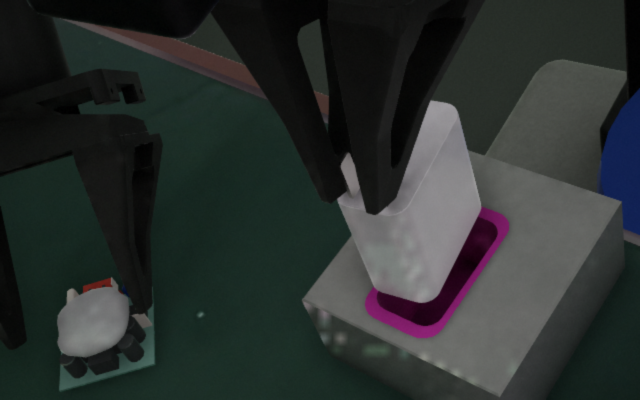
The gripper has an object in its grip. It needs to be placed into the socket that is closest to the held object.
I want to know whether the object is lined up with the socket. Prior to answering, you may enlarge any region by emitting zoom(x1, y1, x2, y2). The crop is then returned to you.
zoom(310, 150, 550, 390)
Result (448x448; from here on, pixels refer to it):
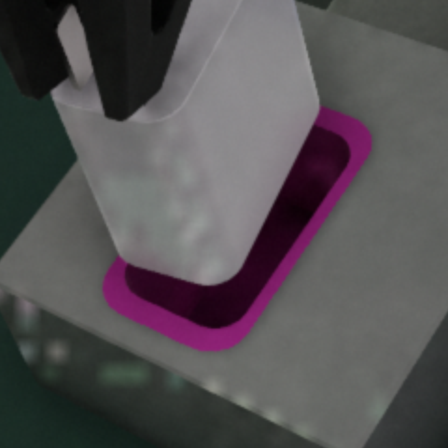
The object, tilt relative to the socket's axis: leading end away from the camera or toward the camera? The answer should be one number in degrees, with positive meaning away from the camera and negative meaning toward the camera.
-1
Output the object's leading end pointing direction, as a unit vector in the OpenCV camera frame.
[0.28, 0.63, 0.73]
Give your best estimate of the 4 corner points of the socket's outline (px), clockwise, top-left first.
(246, 99), (362, 142), (228, 339), (111, 284)
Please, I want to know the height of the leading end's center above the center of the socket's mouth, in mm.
7.2
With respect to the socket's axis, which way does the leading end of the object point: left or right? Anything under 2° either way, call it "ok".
ok
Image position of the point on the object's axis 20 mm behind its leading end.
(198, 112)
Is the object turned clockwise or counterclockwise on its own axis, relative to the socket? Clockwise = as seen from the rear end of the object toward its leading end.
counterclockwise
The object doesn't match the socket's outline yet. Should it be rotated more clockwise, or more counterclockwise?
It should be rotated more clockwise.
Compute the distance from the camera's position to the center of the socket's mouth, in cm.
35.4 cm
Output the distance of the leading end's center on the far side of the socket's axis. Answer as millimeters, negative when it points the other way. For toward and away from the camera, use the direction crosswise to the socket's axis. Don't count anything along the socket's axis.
5.3
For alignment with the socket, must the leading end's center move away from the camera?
no
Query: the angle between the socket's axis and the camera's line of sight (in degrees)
37
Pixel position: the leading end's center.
(219, 174)
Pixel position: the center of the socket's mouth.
(238, 213)
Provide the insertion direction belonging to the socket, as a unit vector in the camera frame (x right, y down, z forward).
[0.27, 0.63, 0.73]
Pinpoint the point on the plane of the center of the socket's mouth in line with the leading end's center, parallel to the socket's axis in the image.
(225, 194)
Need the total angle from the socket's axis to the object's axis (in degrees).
1
